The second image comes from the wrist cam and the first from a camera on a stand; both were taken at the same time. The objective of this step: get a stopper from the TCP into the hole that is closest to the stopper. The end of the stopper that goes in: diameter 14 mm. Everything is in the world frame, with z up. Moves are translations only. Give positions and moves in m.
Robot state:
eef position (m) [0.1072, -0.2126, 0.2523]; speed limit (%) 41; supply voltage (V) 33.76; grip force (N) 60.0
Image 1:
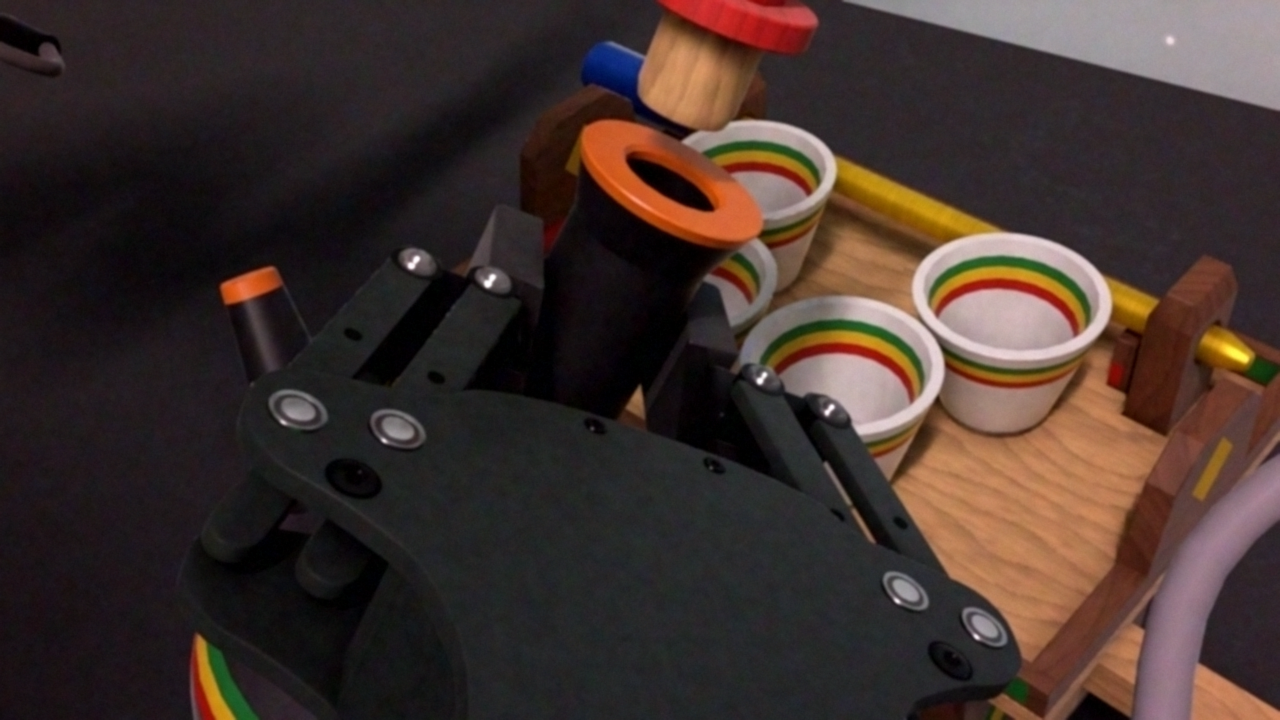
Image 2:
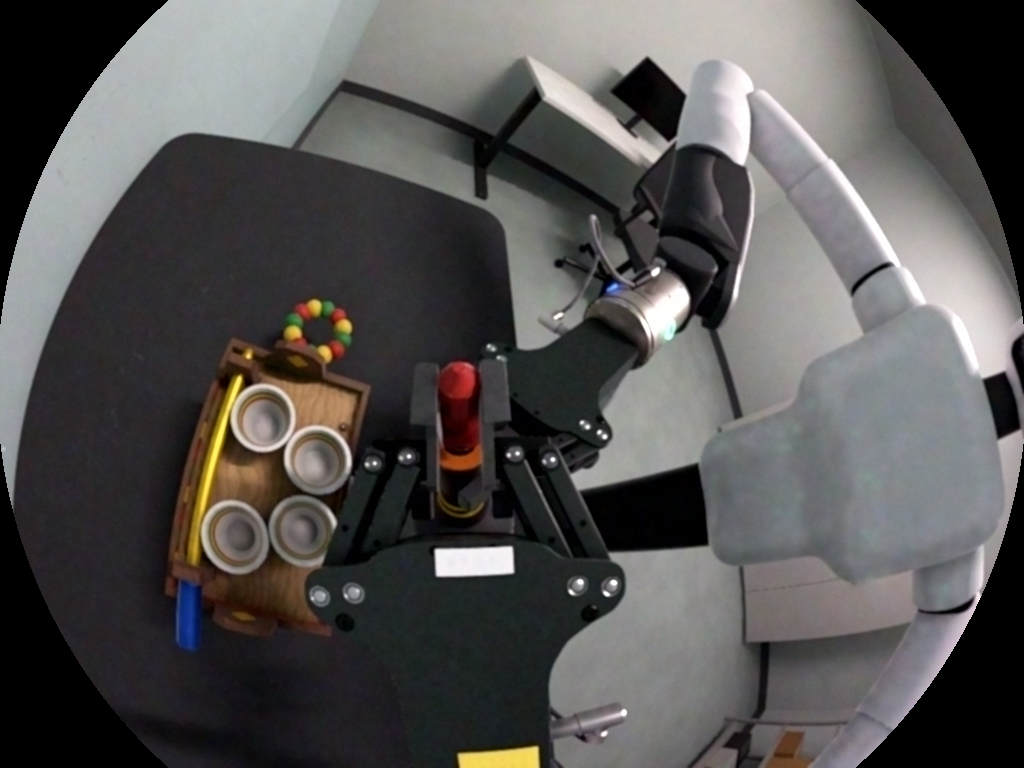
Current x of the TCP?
0.1072
